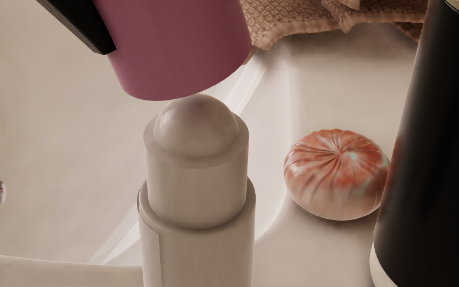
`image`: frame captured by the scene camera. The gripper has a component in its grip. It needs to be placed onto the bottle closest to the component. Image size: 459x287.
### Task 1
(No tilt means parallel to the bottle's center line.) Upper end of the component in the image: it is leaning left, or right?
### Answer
left

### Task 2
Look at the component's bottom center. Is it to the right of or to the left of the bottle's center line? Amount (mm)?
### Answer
3 mm left

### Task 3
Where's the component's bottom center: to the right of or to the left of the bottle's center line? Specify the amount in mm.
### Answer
3 mm left

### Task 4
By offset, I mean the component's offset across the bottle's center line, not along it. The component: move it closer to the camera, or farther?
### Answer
Closer

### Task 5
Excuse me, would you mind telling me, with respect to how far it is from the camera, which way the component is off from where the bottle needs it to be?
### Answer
Too far from the camera
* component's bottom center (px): [184, 59]
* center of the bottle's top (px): [195, 101]
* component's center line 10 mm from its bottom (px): [172, 26]
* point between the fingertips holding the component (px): [163, 3]
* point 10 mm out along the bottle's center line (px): [195, 70]
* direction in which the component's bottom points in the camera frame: [0.27, 0.75, 0.61]
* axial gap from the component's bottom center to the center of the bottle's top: 12 mm
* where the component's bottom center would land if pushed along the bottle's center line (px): [186, 97]
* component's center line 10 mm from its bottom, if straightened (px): [183, 25]
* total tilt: 16 degrees
